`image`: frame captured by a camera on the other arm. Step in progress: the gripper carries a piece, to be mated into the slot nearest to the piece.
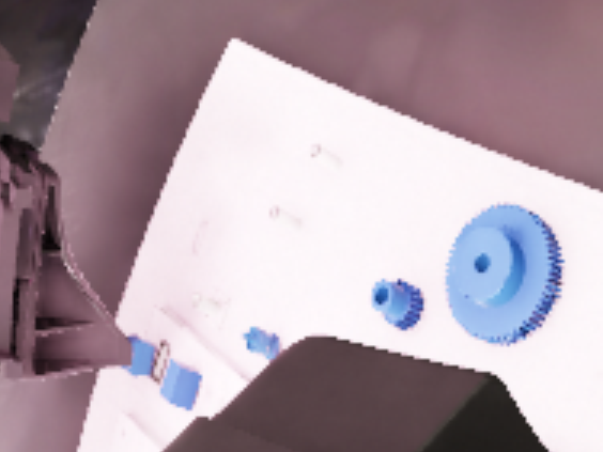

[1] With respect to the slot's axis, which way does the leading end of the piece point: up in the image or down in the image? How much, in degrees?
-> Can't tell exactly from this view: probably between 21° up and 8° down. A closer look or another angle would help.
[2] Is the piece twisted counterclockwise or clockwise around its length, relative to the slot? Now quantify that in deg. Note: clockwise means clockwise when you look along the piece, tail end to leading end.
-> Unclear from this view: somewhere between 34° clockwise and 9° counterclockwise. I'd look again from closer, or from another side.
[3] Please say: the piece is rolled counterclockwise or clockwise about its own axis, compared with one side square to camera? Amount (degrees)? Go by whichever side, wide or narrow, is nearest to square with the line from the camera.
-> Hard to tell from this view: probably between 29° clockwise and 14° counterclockwise. I'd look again from closer, or from another side.
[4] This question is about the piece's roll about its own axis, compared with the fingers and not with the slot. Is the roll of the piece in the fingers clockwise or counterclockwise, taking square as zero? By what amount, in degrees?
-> Can't tell exactly from this view: probably between 10° clockwise and 33° counterclockwise. A closer look or another angle would help.
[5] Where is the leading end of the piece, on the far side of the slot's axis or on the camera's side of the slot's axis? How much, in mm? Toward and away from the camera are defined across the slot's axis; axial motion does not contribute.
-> Hard to tell from this view: somewhere between 6.0 mm to the camera's side and 9.0 mm to the far side. I'd look again from closer, or from another side.
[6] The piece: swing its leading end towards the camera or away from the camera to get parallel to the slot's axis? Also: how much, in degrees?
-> Hard to tell from this view: somewhere between 17° towards and 12° away. A closer look or another angle would help.
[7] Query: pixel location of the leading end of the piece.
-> [151, 359]
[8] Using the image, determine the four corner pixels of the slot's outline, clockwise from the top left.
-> [162, 343], [168, 348], [158, 380], [152, 375]
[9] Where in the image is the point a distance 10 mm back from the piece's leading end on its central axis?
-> [137, 356]
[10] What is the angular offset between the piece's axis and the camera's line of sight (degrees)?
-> 59
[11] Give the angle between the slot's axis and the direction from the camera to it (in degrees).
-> 56
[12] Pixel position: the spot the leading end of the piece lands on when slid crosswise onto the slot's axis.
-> [156, 360]
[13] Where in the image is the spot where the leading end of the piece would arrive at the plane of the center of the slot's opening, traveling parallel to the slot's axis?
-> [155, 361]
